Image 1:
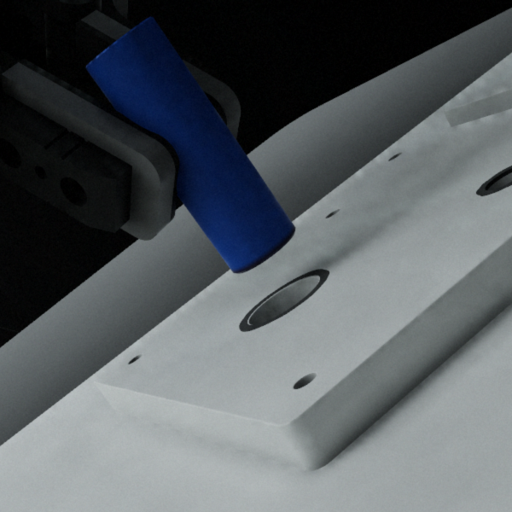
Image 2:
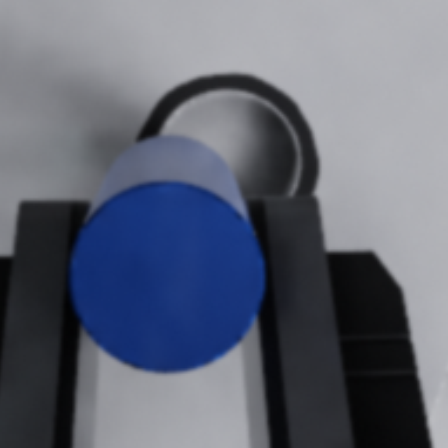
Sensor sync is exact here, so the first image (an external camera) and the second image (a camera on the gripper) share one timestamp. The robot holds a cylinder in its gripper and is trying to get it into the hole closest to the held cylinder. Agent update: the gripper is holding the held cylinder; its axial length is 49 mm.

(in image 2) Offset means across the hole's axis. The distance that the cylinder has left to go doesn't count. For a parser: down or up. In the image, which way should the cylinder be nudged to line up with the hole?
up
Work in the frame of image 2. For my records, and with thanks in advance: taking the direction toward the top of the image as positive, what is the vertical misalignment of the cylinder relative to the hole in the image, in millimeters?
-4.2 mm
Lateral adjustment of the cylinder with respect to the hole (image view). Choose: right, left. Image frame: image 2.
Right
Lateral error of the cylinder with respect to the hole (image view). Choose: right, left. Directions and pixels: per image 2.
Left
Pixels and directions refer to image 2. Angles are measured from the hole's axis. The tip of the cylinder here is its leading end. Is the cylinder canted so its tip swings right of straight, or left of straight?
Left
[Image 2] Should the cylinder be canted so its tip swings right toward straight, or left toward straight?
Right
